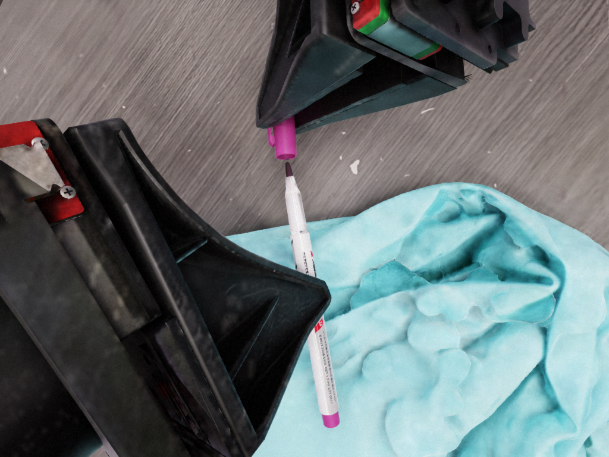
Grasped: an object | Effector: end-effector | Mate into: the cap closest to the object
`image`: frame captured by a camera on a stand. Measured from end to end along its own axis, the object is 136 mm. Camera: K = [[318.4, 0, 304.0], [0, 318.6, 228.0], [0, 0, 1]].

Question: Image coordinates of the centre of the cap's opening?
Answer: (286, 156)

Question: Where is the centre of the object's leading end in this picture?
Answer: (287, 162)

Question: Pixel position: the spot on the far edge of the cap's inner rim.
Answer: (286, 159)

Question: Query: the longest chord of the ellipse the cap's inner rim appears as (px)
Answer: 18

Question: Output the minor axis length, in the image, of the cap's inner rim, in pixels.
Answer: 5

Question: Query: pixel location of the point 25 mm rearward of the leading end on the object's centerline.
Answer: (295, 211)

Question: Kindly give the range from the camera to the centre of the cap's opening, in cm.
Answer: 16.4 cm

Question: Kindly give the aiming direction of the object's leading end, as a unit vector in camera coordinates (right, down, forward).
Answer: [-0.17, -0.98, -0.05]

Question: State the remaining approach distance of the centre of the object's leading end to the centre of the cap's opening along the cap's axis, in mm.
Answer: 2.7 mm

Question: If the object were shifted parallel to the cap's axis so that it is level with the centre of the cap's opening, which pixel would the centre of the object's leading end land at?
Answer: (286, 156)

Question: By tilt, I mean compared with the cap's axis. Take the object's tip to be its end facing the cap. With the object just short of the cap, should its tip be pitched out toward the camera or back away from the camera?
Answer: Back away from the camera

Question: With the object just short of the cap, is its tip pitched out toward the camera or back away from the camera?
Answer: Out toward the camera

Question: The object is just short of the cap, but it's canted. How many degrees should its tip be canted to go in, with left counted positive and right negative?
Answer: -5.2°
